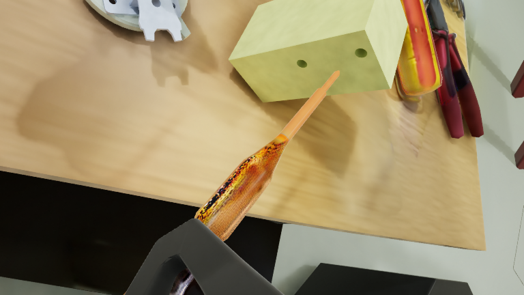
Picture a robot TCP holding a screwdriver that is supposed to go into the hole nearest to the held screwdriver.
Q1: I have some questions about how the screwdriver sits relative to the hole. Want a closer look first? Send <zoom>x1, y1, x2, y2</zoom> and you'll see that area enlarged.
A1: <zoom>280, 20, 410, 150</zoom>
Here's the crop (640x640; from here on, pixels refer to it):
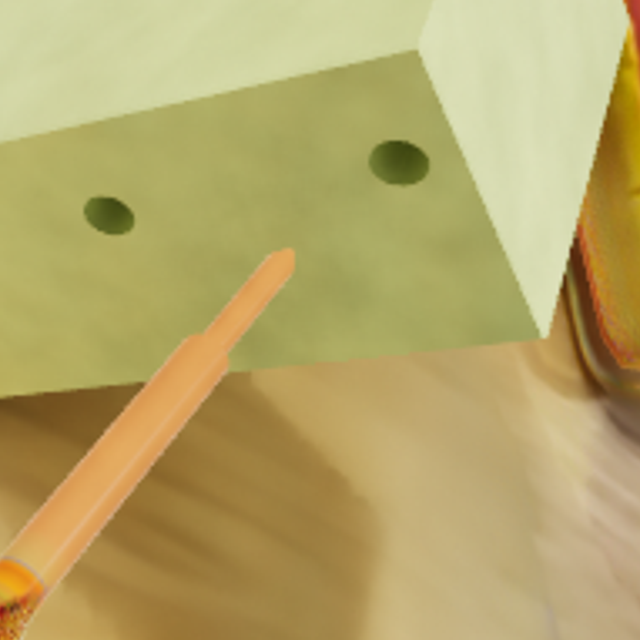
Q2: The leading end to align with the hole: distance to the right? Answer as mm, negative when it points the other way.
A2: 6.4
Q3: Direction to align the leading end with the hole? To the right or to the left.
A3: Right
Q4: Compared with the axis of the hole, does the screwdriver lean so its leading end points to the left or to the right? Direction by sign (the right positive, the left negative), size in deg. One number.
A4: 15
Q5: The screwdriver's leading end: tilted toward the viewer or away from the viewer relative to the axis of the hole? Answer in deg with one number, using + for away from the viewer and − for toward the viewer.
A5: 5
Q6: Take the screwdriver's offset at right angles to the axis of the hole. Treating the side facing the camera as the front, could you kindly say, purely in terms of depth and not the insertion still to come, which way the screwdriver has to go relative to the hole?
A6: Toward the front
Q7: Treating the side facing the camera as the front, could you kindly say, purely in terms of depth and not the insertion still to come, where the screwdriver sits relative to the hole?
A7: Behind it
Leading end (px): [291, 251]
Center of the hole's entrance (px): [398, 163]
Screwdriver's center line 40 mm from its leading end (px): [41, 553]
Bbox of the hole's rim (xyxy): [368, 140, 429, 186]
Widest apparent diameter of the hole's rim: 62 px
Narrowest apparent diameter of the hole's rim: 45 px
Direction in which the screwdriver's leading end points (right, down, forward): [0.58, -0.68, 0.45]
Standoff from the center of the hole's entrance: 11.4 mm
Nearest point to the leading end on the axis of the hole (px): [367, 257]
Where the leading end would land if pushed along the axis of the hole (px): [323, 159]
